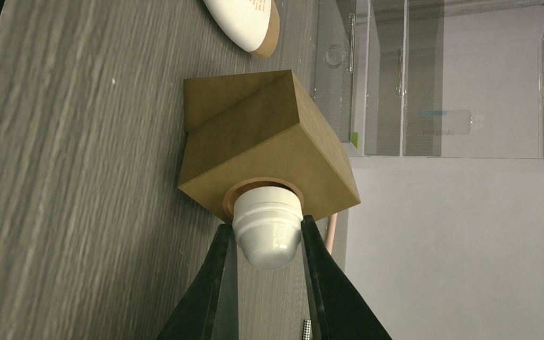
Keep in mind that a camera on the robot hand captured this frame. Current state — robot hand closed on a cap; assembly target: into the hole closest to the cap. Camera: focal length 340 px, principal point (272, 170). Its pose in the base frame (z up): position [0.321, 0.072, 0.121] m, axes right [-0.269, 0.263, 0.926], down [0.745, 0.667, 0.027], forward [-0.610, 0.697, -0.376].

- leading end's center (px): (267, 207)
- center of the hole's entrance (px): (263, 204)
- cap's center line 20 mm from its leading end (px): (269, 242)
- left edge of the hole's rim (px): (227, 206)
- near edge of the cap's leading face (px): (266, 186)
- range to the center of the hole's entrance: 17.7 cm
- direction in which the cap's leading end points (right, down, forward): [-0.06, -0.73, 0.69]
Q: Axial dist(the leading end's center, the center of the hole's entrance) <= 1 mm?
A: no
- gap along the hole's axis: 3.6 mm
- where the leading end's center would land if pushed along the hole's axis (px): (267, 202)
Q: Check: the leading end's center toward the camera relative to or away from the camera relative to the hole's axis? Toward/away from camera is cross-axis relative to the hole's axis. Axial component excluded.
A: toward
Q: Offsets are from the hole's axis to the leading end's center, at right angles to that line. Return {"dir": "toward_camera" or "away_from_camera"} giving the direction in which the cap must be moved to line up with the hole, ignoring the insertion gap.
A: {"dir": "away_from_camera"}
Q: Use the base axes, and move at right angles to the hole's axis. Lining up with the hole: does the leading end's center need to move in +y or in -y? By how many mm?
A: 1.4 mm +y
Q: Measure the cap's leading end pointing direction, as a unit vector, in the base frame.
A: [-0.94, -0.02, -0.33]
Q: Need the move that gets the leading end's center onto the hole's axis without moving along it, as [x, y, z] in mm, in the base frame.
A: [0.7, 1.4, -2.2]
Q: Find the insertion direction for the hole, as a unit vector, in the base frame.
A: [-0.95, 0.00, -0.32]
